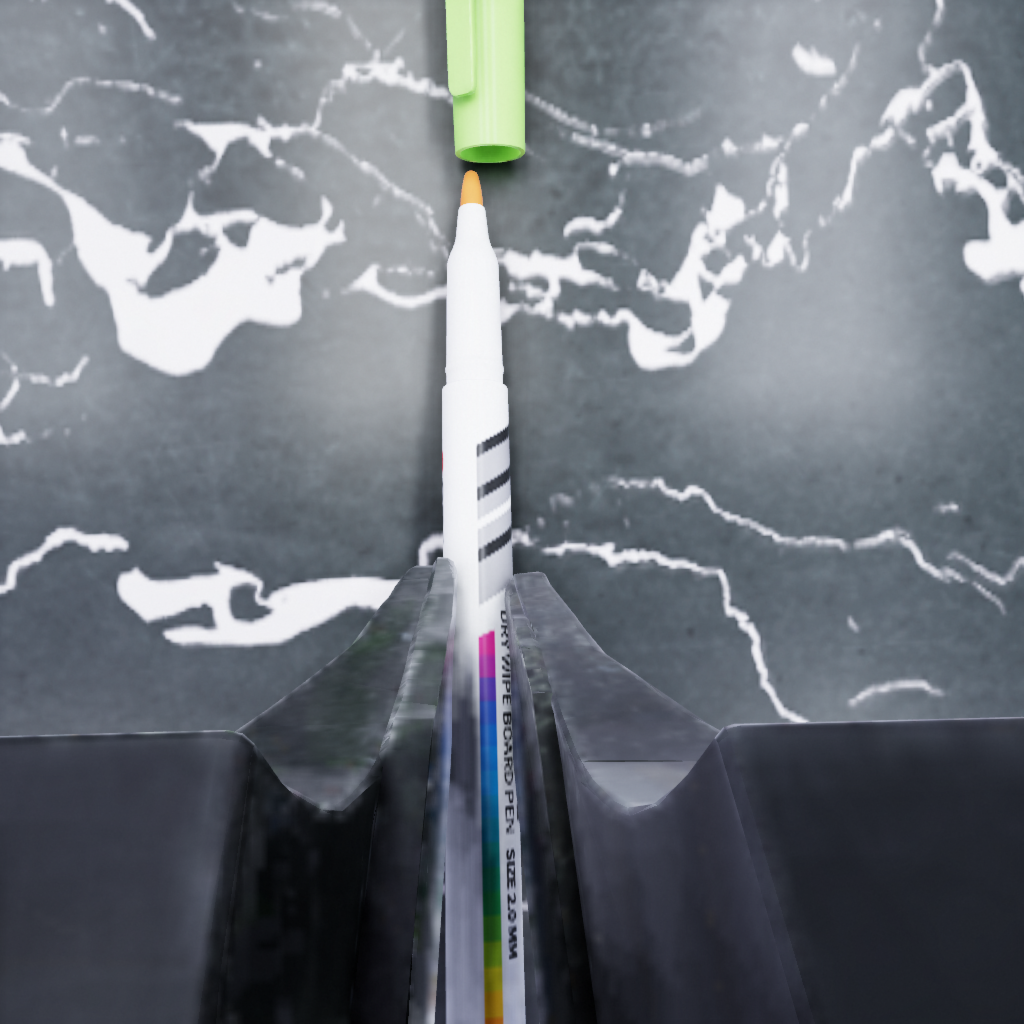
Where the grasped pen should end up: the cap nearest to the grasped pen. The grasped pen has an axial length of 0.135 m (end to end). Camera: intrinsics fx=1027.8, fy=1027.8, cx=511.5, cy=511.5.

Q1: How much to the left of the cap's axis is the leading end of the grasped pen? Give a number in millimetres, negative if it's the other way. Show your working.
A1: Leading end at (471, 171), cap at (490, 154)
Gap along the axis ≈ 1.8 mm
Pushed straight in, it lands at (470, 159)
Its miss has a component of 19.6 px to the left
Scale that way ≈ 6.41 px/mm
Offset = 19.6 / 6.41 = 3.1 mm
=> 3.1

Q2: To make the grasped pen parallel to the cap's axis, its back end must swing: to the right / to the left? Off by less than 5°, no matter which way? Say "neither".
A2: neither

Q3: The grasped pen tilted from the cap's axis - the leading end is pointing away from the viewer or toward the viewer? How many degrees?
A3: Away, 16°

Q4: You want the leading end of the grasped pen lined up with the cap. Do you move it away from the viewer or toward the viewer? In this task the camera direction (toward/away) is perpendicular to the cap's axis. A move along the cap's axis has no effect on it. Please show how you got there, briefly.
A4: Leading end at (471, 171), cap at (490, 154)
Gap along the axis ≈ 1.8 mm
Pushed straight in, it lands at (470, 159)
Its miss has a component of 5.4 px away from the viewer
Scale that way ≈ 1.75 px/mm
Offset = 5.4 / 1.75 = 3.1 mm
=> Toward

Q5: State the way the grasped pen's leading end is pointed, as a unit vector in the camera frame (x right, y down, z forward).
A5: [-0.02, -0.98, 0.20]

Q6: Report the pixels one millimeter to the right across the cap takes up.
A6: 6.5

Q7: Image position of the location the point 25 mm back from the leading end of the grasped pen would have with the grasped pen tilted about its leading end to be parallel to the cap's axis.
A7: (476, 332)
